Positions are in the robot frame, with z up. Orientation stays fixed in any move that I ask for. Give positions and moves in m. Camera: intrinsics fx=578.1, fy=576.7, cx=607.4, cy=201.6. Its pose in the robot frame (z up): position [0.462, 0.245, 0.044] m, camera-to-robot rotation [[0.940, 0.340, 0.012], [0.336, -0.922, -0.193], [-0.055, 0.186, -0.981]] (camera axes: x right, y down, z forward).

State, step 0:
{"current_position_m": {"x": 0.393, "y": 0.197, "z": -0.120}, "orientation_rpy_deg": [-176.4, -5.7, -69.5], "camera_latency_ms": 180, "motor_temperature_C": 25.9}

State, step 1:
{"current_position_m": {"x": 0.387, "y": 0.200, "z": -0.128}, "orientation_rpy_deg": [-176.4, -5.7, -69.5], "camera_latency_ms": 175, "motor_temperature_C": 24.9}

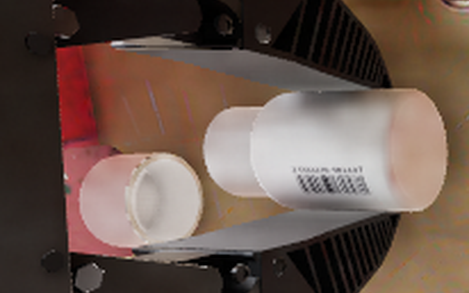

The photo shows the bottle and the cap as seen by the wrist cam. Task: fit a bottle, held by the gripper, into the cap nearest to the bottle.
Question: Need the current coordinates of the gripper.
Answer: {"x": 0.387, "y": 0.200, "z": -0.128}
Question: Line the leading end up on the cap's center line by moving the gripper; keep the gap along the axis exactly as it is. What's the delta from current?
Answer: {"x": 0.006, "y": -0.015, "z": -0.010}
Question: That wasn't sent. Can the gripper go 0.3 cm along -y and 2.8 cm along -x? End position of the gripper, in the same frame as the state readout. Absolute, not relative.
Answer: {"x": 0.359, "y": 0.197, "z": -0.128}
